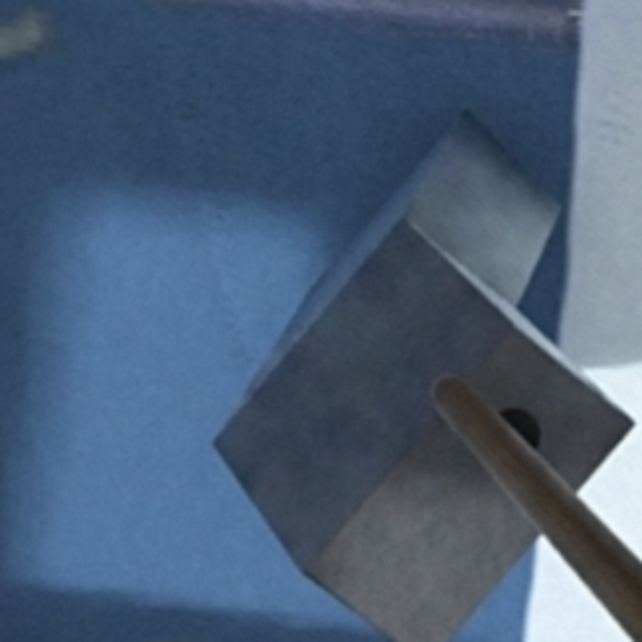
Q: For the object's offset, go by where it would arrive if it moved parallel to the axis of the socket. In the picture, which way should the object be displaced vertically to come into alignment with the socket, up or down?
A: Down

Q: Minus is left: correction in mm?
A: 7.4 mm
